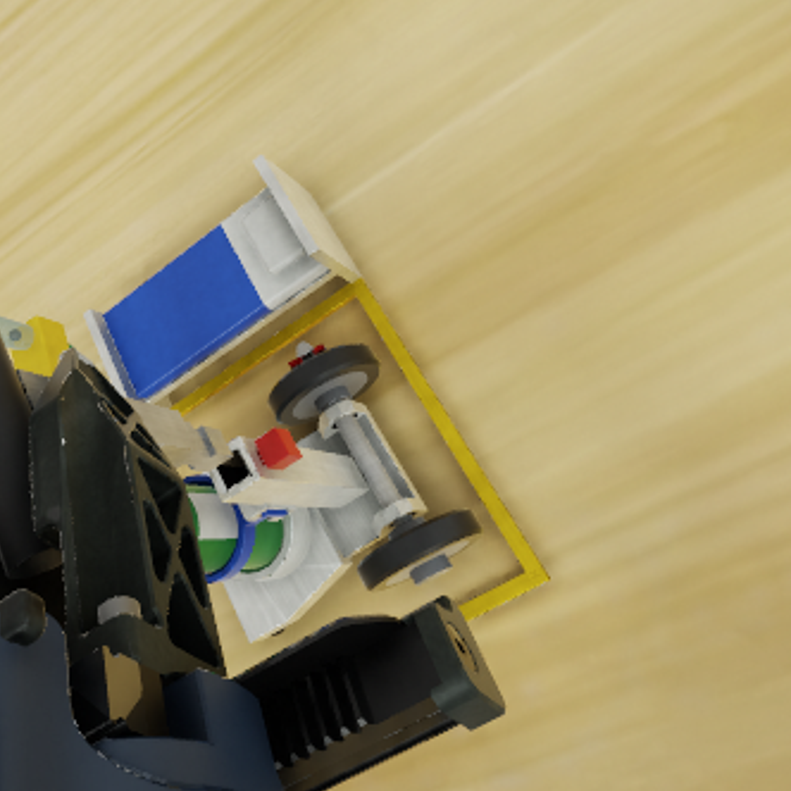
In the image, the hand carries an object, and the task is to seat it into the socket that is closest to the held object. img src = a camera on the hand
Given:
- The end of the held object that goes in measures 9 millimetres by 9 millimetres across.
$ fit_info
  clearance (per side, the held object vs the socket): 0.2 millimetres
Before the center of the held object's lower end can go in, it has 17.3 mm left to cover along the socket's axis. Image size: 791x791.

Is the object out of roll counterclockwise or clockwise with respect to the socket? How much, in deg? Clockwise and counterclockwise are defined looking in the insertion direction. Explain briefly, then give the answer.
Across its leading end, its midline runs from (213, 441) to (225, 462)
Matched to the socket, that would run from (213, 440) to (224, 462)
So it's rolled about 0°
So: 0 degrees
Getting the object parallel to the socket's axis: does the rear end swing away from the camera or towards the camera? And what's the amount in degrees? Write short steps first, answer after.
If it were straight, the object would be seen about 30° from end-on
It's seen about 25° from end-on
Its rear end leans 30 - 25 = 5° towards the camera, so its leading end points away from the camera
So: 5 degrees away
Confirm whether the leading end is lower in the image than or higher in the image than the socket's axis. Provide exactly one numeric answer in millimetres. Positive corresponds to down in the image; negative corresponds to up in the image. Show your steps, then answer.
Leading end at (219, 451), socket at (230, 469)
Gap along the axis ≈ 17.3 mm
Pushed straight in, it lands at (247, 456)
Its miss has a component of 15.1 px up in the image
Scale that way ≈ 3.32 px/mm
Offset = 15.1 / 3.32 = 4.5 mm
So: -4.5
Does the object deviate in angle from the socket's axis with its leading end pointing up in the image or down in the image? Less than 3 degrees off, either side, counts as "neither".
neither
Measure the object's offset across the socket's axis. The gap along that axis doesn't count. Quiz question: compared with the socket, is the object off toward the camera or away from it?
Toward it
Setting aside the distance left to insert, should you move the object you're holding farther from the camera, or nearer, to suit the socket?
Farther
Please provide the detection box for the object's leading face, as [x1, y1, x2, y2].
[203, 434, 235, 469]
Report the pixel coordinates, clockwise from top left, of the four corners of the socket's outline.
(210, 463), (235, 445), (250, 475), (224, 492)
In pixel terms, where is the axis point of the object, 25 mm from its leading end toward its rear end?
(179, 444)
